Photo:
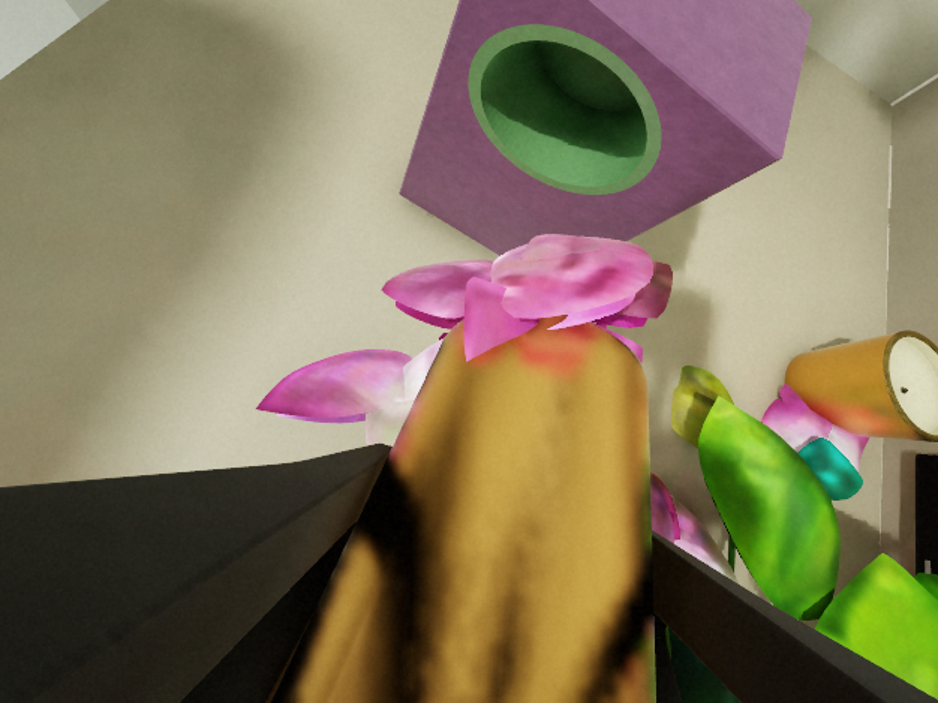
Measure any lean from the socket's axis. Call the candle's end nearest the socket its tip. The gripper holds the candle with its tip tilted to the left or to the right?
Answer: The tip is tilted to the left.

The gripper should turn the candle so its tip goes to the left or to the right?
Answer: So the tip goes to the right.

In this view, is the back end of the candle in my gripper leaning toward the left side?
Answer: No

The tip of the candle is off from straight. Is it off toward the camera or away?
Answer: away

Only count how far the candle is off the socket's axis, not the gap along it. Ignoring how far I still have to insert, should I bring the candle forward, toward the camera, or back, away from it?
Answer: I should bring it forward.

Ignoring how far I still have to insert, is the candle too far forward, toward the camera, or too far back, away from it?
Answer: It's too far back.

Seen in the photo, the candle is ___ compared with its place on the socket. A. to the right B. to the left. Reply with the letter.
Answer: A

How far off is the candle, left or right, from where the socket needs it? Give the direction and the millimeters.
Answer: 23 mm right

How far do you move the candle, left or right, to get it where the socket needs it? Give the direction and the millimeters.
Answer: 23 mm left
